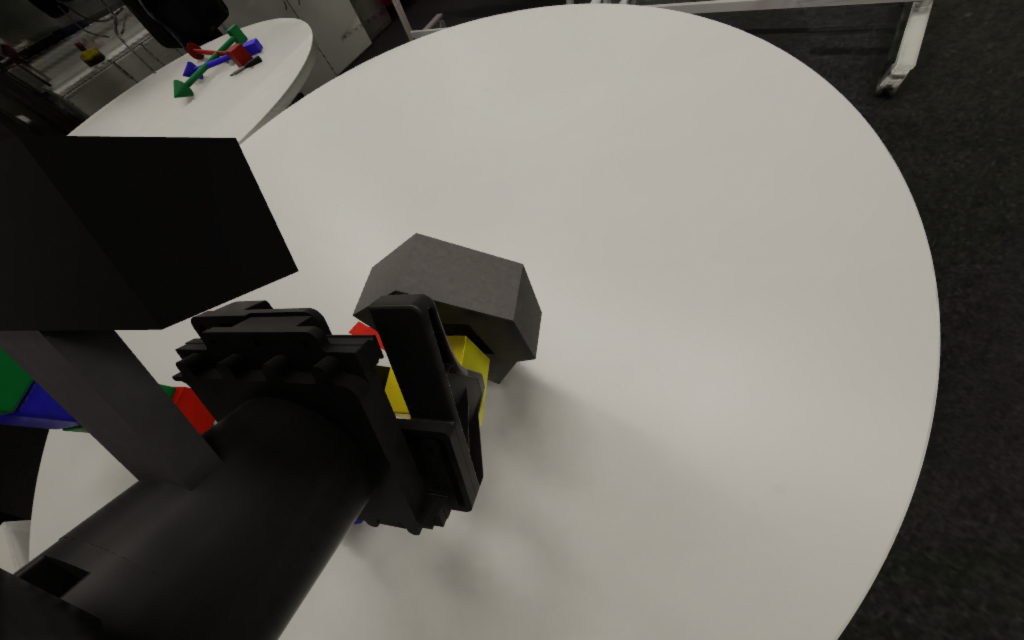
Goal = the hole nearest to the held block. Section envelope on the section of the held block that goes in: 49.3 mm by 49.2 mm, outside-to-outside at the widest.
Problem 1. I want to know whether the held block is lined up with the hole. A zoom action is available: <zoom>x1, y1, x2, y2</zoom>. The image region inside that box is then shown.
<zoom>340, 270, 530, 460</zoom>
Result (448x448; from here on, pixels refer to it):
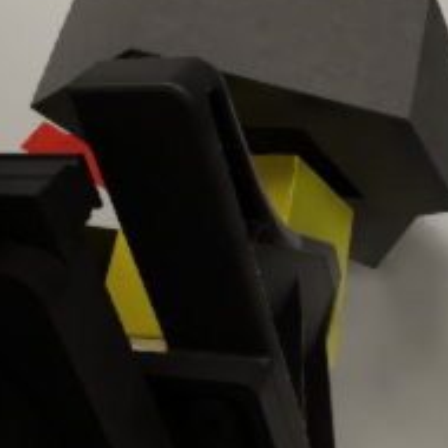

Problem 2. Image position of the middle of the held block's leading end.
(252, 183)

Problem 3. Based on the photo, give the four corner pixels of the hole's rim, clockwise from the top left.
(130, 121), (303, 128), (365, 198), (219, 188)

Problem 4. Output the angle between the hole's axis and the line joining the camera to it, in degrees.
71.6

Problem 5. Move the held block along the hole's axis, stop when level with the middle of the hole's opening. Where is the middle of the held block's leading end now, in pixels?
(255, 171)

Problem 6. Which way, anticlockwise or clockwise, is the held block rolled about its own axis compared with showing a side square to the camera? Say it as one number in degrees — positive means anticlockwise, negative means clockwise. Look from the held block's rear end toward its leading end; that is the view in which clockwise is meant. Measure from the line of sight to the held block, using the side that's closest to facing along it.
28.3

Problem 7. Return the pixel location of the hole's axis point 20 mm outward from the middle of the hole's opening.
(238, 228)

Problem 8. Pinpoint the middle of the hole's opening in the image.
(255, 162)

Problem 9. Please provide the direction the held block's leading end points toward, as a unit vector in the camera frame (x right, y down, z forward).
[0.09, -0.91, 0.41]

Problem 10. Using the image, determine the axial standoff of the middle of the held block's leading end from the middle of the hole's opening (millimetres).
3.8

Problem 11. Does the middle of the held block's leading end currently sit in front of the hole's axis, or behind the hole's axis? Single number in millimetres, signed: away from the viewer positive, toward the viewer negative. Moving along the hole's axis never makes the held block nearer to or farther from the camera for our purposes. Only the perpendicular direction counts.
8.4

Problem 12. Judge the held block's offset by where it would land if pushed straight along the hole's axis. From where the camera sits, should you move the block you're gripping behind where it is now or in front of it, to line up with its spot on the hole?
In front
